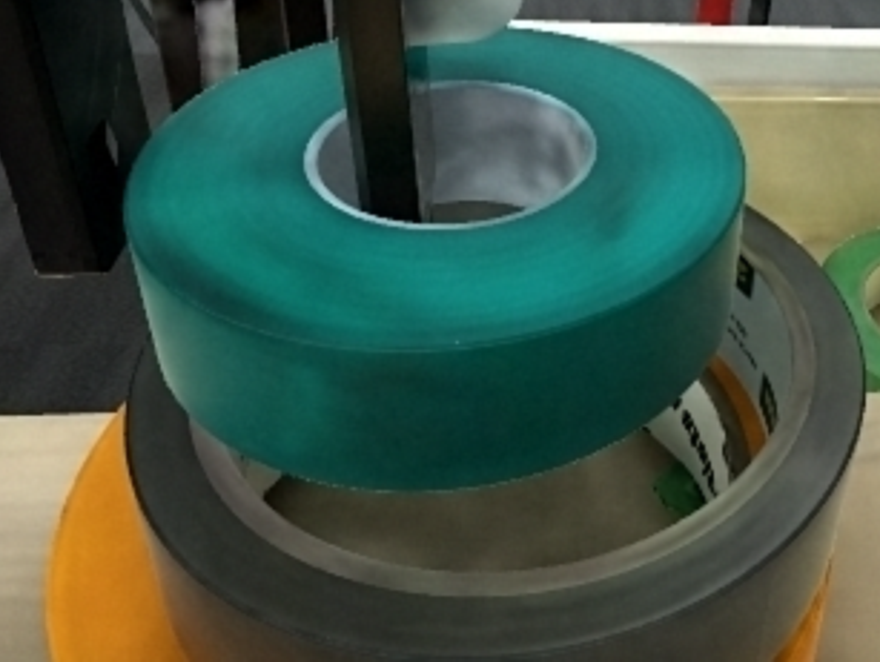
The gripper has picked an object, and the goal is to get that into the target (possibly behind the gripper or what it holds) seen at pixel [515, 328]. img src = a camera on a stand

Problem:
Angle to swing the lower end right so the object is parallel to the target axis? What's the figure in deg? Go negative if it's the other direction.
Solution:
-0.6

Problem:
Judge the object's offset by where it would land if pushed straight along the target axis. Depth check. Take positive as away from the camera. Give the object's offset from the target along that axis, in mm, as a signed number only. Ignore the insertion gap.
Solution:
+3.0

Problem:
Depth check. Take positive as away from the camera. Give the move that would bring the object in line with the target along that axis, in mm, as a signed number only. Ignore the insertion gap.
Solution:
-3.0

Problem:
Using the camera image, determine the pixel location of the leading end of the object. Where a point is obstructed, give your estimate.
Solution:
x=461, y=272

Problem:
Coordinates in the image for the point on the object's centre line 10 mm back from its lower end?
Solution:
x=458, y=210

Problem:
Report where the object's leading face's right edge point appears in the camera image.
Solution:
x=727, y=254

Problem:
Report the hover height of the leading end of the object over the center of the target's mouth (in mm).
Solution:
7.8

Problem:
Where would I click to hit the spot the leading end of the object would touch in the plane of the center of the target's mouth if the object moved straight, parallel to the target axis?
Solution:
x=463, y=317
